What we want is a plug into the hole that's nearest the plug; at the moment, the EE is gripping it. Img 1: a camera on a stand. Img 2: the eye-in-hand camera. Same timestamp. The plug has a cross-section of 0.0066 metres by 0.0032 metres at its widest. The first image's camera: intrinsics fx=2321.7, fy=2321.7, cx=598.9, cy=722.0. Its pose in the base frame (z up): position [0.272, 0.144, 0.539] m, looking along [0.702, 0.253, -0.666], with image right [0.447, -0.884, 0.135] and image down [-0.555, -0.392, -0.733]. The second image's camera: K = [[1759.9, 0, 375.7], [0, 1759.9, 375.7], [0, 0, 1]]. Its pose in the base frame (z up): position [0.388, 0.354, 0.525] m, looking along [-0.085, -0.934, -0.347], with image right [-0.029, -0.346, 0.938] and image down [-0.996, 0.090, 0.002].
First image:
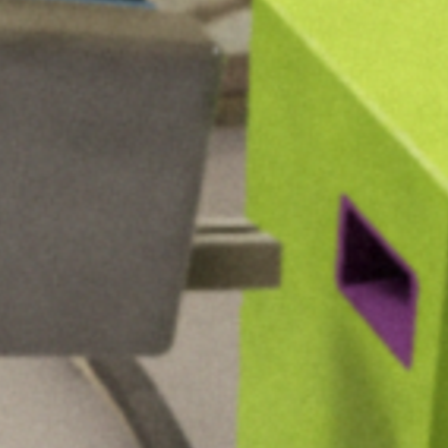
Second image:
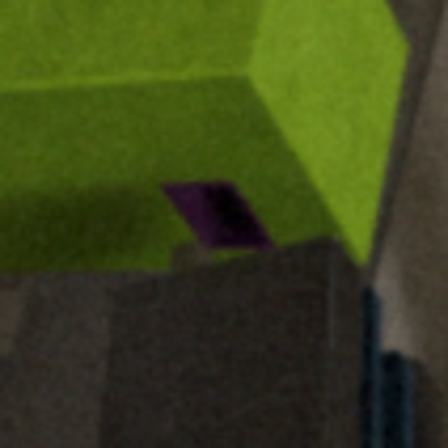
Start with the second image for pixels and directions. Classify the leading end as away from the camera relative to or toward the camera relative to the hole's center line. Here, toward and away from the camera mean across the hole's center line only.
Toward
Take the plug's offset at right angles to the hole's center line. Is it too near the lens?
Yes
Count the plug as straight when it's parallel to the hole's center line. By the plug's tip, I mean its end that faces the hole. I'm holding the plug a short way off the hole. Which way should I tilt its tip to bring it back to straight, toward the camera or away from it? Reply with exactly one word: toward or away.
toward
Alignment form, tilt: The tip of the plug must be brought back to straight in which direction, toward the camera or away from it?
The tip must be brought back 7.4° toward the camera.
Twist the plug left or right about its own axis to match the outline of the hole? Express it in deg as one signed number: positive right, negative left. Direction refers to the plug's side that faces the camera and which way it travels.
15.7
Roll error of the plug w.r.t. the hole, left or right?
Left
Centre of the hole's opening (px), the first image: (375, 281)
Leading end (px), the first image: (264, 253)
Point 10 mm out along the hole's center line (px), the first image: (235, 307)
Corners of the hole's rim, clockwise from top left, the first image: (346, 204), (412, 278), (404, 359), (341, 284)
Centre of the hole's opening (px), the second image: (219, 217)
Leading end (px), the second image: (206, 261)
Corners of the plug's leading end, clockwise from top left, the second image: (170, 247), (199, 237), (242, 275), (214, 284)
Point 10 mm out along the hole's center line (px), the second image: (196, 312)
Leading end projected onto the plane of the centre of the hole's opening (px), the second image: (221, 197)
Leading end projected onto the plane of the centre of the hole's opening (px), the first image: (356, 236)
